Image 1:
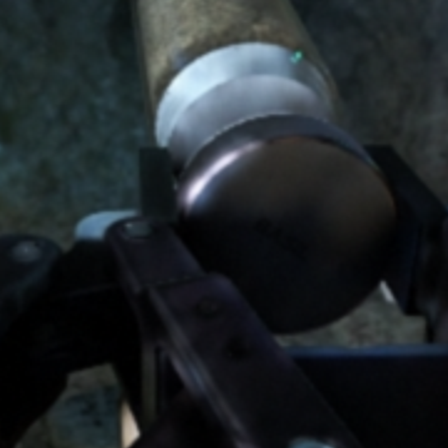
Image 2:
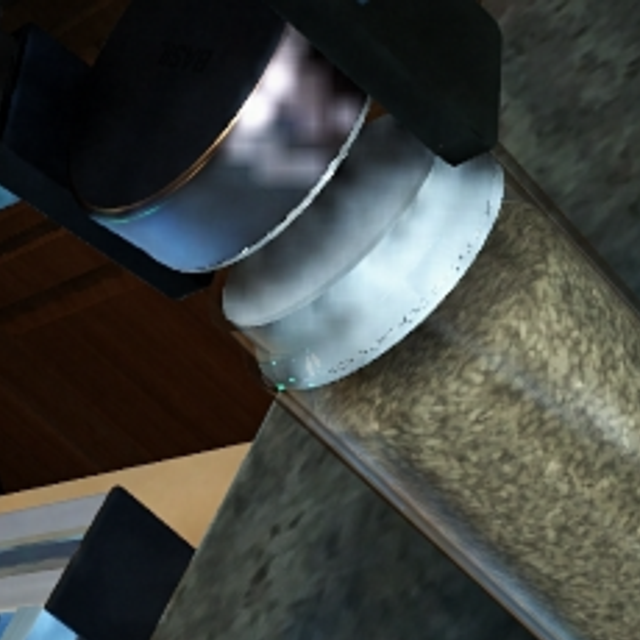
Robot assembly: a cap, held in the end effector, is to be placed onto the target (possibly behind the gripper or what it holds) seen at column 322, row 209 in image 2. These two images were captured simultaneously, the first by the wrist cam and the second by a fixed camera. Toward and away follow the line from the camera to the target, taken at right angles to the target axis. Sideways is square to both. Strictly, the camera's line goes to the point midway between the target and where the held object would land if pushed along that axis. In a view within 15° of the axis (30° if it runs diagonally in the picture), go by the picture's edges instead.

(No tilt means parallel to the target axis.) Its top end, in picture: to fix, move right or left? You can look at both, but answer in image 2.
right
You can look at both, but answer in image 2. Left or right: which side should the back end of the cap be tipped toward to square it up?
Right
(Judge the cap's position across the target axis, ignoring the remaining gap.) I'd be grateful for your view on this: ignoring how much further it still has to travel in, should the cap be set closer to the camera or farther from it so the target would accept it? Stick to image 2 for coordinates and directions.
closer
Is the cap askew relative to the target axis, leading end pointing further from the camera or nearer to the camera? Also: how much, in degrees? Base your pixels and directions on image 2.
12° further
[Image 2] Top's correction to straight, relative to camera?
12° away from the camera.
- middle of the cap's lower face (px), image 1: (275, 212)
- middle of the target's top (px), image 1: (252, 150)
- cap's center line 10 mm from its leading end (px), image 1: (286, 233)
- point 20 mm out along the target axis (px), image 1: (271, 210)
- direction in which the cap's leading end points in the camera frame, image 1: [-0.07, -0.35, 0.93]
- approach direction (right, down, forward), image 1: [-0.07, -0.59, 0.81]
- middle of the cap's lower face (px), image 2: (261, 118)
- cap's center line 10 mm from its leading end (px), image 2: (202, 76)
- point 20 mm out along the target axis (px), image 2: (212, 96)
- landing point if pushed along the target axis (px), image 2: (319, 179)
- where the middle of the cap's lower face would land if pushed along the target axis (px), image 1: (264, 178)
